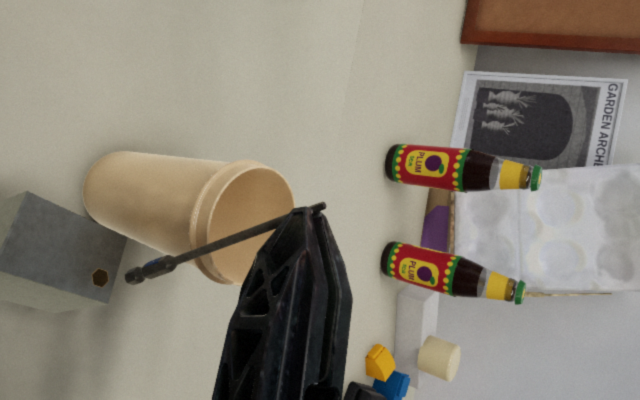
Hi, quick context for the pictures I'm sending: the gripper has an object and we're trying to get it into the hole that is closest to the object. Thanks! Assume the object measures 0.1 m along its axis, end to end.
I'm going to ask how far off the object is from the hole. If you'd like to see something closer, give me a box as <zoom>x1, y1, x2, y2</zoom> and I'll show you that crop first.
<zoom>50, 200, 200, 350</zoom>
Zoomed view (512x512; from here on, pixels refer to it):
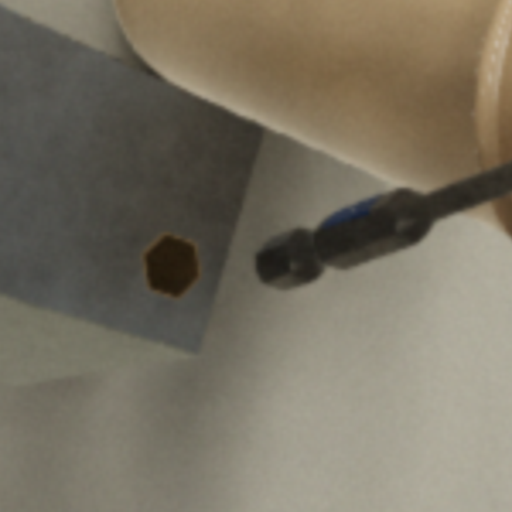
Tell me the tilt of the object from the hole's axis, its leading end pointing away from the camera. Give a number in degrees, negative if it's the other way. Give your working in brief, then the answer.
Leading end at [274, 265]
30 mm back along its center line: [437, 204]
If it were straight, that would be at [448, 231]
The difference has a component of 5.3 px toward the camera
At about 6.39 px/mm, that's 5.3 / 6.39 = 0.8 mm
Its tail end leans asin(0.8 / 30) = 2° that way, so its leading end points away from the camera
=> 2
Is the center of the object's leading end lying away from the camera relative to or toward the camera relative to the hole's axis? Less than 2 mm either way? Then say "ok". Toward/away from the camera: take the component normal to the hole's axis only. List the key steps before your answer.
Leading end at [274, 265], hole at [172, 265]
Gap along the axis ≈ 13.6 mm
Pushed straight in, it lands at [203, 280]
Its miss has a component of 28.7 px away from the camera
Scale that way ≈ 7.11 px/mm
Offset = 28.7 / 7.11 = 4.0 mm
=> Away
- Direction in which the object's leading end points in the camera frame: [-0.84, 0.32, 0.43]
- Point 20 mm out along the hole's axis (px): [278, 243]
